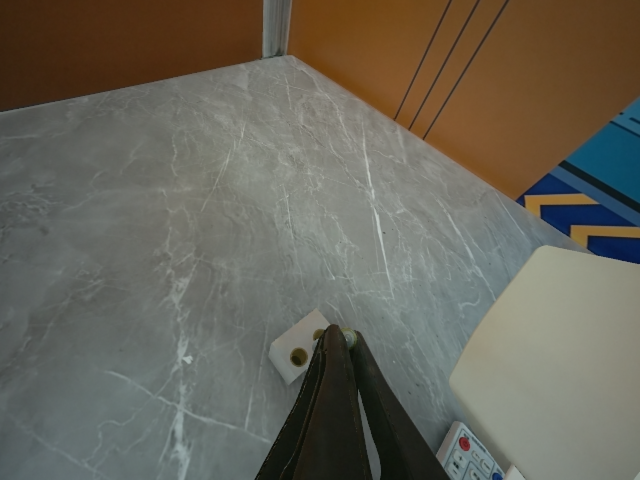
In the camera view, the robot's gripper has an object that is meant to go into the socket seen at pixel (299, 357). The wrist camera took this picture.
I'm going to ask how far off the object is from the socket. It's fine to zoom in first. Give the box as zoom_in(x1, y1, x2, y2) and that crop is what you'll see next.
zoom_in(240, 310, 340, 410)
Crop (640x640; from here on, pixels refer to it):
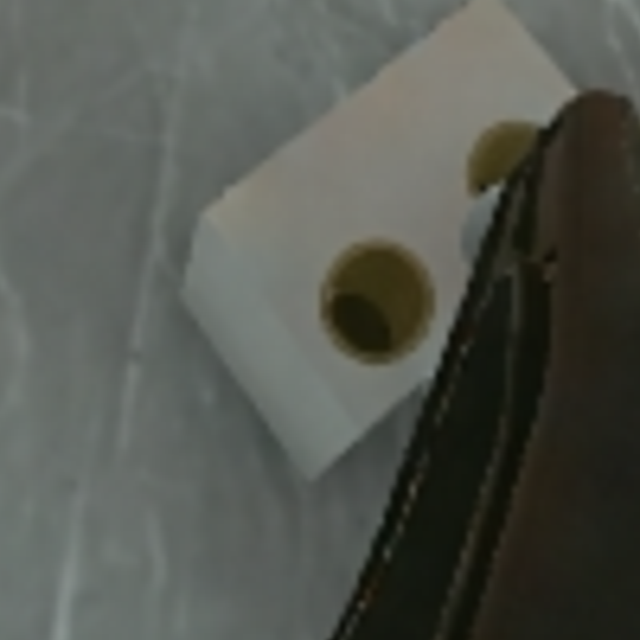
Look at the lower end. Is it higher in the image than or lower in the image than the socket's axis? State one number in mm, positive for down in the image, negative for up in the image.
0.3
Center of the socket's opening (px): (377, 301)
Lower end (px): (509, 242)
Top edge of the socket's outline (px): (379, 249)
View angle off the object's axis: 19 deg
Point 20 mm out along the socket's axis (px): (405, 263)
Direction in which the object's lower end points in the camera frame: [-0.31, 0.46, 0.83]
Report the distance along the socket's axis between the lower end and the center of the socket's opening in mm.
Can't tell exactly from nearly end-on: about 23 to 44 mm. A look from the side would settle it.
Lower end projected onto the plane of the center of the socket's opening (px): (448, 307)
